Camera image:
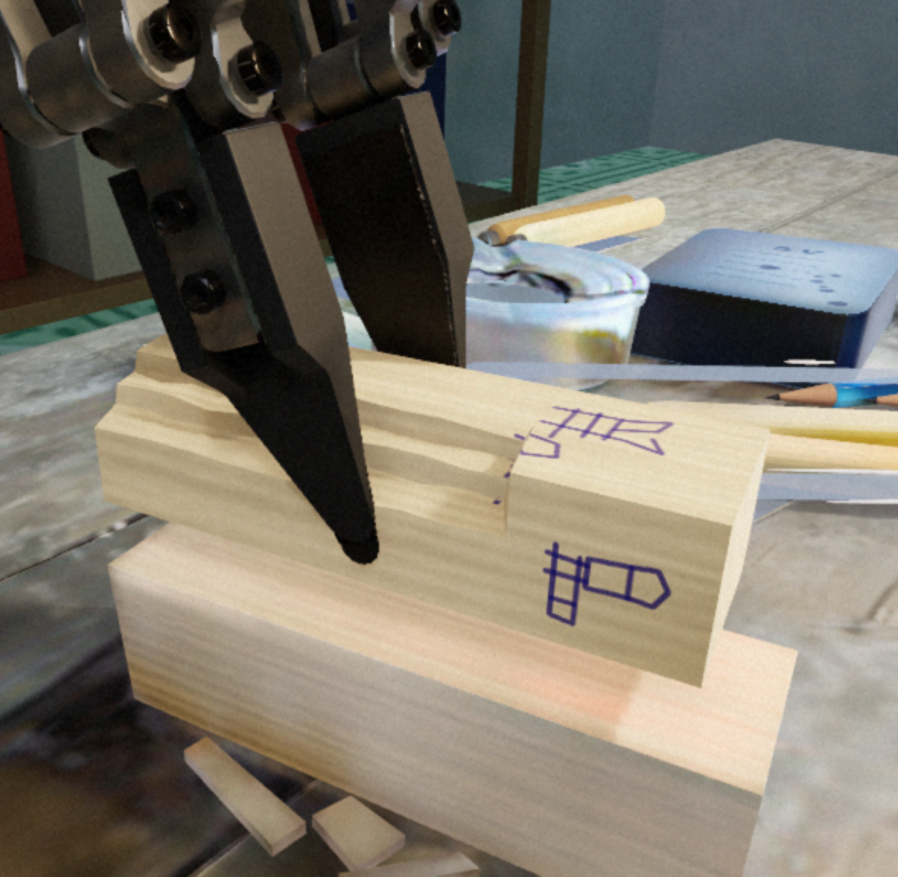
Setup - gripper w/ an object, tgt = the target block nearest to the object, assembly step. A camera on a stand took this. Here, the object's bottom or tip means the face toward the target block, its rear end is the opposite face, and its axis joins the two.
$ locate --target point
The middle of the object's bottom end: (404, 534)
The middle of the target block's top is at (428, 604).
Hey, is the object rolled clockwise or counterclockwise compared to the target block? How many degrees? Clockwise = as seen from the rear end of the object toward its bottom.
0 degrees
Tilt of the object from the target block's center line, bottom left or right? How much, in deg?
0 degrees
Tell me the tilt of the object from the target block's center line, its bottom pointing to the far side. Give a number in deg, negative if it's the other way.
0
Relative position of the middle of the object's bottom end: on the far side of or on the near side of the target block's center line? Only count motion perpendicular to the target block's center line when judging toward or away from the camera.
far side
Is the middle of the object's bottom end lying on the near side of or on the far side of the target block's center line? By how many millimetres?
far side, 4.7 mm
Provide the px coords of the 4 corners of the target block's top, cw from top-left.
(105, 564), (220, 484), (800, 650), (765, 797)
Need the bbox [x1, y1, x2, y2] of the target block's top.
[105, 484, 800, 797]
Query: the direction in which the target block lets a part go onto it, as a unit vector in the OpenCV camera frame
[0.00, 0.90, 0.44]
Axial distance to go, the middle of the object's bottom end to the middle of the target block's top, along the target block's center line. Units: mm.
10.2 mm
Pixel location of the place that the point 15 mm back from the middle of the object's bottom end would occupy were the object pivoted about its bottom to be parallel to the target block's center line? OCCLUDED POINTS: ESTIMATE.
(404, 451)
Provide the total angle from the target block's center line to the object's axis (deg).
1 degree
